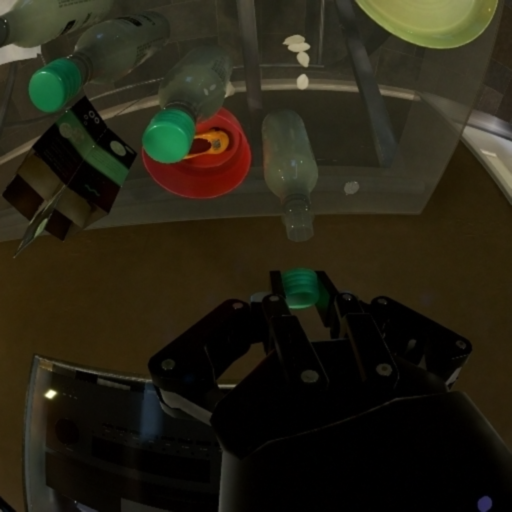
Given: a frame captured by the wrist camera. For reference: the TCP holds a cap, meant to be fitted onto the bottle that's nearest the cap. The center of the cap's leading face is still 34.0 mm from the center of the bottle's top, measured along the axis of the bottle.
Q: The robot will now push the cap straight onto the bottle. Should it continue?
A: Not yet. Move the cap 5 mm right and 2 mm towards the camera. Then guide it straight on.
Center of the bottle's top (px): (300, 233)
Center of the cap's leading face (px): (297, 277)
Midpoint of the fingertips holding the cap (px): (296, 283)
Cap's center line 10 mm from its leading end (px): (299, 291)
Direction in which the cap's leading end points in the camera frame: [-0.01, -0.82, 0.57]
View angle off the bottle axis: 52.9 degrees
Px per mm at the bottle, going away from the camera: 0.8
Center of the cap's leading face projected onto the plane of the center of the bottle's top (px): (293, 236)
